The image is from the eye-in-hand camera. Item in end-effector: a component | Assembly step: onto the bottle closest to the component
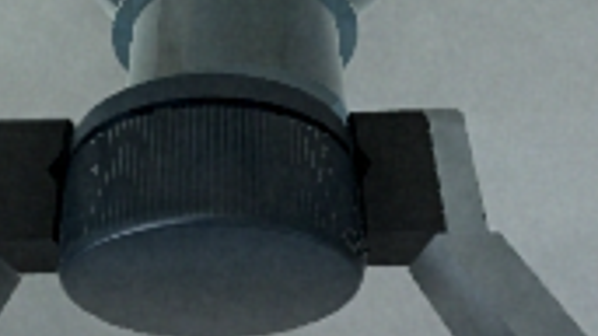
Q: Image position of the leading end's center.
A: (212, 157)

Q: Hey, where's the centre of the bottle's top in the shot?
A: (236, 132)

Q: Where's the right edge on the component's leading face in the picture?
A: (350, 156)

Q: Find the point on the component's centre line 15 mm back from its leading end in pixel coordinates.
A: (211, 260)

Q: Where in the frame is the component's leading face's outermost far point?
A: (214, 221)

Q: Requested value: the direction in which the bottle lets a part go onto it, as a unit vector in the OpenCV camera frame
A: [-0.01, -0.77, 0.64]

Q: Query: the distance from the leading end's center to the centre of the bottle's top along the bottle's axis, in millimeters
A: 4 mm

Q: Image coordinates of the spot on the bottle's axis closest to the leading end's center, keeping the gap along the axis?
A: (236, 159)

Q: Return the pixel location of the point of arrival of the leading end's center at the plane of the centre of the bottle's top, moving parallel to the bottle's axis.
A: (212, 130)

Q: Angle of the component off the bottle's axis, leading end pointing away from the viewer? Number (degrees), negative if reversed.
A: 1

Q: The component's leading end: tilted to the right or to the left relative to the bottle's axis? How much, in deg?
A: 0°

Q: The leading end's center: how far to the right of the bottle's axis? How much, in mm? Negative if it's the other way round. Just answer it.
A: -3

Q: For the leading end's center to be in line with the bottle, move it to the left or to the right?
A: right
